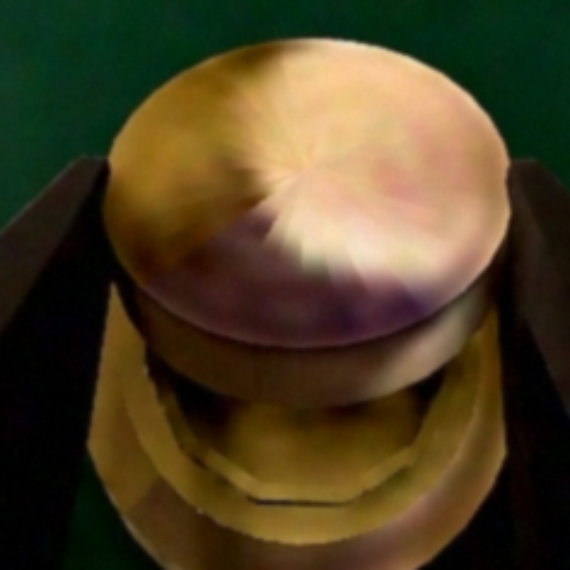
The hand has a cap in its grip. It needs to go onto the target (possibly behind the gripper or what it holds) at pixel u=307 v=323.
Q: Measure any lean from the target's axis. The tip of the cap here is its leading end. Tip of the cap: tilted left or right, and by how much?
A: Right by 12°
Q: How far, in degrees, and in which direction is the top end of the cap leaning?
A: 12° to the left
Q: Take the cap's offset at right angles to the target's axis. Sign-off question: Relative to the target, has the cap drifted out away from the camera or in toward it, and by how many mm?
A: Out away from the camera, 6.3 mm
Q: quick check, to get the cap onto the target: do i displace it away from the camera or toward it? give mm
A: toward the camera, 6.3 mm
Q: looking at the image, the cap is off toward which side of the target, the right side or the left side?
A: the left side
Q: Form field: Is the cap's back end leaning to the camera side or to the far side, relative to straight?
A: The back end leans 21° to the far side.
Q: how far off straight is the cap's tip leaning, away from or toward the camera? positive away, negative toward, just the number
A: -21°
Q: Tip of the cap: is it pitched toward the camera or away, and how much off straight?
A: Toward, 21°
